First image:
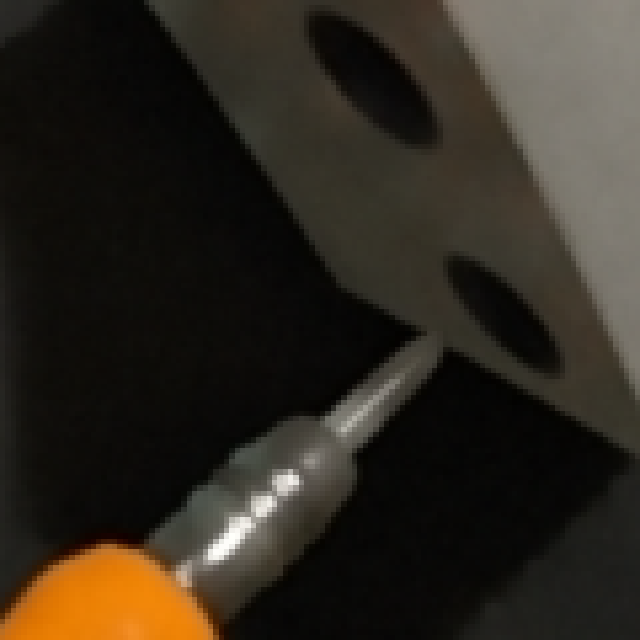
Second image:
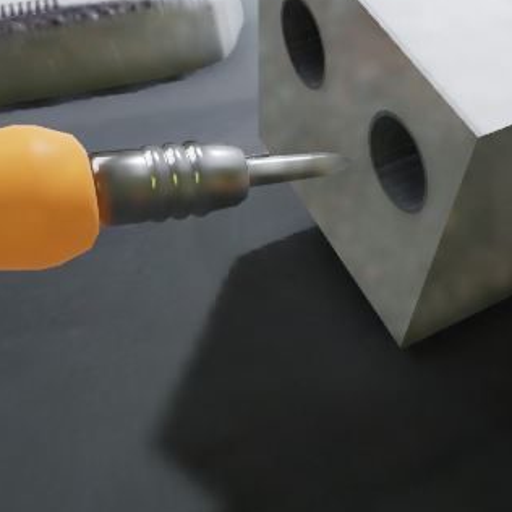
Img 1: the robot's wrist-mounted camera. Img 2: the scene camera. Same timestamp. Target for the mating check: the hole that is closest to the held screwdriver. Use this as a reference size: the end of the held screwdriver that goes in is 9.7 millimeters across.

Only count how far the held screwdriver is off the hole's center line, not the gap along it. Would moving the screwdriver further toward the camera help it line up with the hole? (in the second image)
Yes

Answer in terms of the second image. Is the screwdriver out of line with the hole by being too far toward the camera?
No

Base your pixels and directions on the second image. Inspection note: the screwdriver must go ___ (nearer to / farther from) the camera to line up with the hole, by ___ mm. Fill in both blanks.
Nearer to, 2.1 mm

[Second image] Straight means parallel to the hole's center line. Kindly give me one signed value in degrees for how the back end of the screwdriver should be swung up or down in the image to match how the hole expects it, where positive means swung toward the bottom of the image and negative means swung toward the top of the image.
+12°

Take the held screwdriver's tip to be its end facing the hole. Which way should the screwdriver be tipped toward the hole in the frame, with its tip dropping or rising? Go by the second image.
rising

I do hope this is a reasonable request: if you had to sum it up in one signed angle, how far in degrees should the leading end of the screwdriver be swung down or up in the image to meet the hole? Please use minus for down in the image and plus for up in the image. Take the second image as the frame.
+12°

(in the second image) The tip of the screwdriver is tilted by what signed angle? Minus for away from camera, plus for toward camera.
-3°

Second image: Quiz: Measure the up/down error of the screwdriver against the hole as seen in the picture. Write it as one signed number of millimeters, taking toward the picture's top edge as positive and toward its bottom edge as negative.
+2.6 mm
